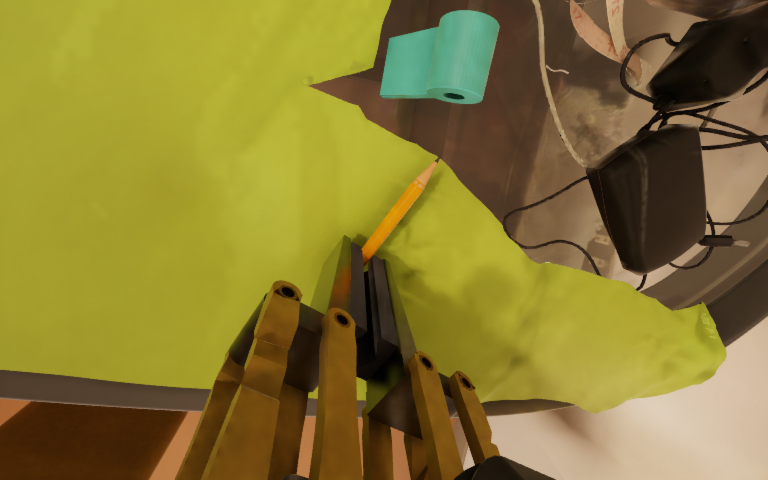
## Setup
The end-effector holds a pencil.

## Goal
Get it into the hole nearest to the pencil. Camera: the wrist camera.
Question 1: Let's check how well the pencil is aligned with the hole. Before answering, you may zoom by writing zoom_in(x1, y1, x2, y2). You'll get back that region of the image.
zoom_in(330, 40, 510, 220)
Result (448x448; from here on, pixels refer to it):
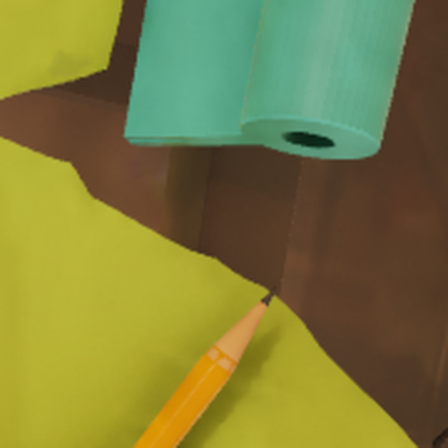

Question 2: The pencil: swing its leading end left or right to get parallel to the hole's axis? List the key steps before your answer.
Leading end at (276, 287)
30 mm back along its center line: (182, 410)
If it were straight, that would be at (243, 438)
The difference has a component of 65.2 px left
At about 4.92 px/mm, that's 65.2 / 4.92 = 13.3 mm
Its rear end leans asin(13.3 / 30) = 26° that way, so its leading end points right
So: Left

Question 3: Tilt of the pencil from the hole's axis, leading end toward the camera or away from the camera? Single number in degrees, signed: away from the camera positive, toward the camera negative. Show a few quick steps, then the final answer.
If it were straight, the pencil would be seen about 86° from end-on
It's seen about 88° from end-on
Its rear end leans 88 - 86 = 2° away from the camera, so its leading end points toward the camera
So: -2

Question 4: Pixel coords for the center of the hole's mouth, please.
(308, 140)

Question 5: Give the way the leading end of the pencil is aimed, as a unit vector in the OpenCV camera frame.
[0.59, -0.76, -0.28]

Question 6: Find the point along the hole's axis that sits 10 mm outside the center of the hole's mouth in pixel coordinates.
(295, 196)

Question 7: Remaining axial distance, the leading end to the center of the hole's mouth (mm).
27.1 mm

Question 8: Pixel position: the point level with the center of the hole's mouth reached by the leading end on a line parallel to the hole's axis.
(308, 139)

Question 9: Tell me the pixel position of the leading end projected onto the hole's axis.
(276, 287)

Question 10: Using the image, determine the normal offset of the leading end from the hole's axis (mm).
0.4 mm
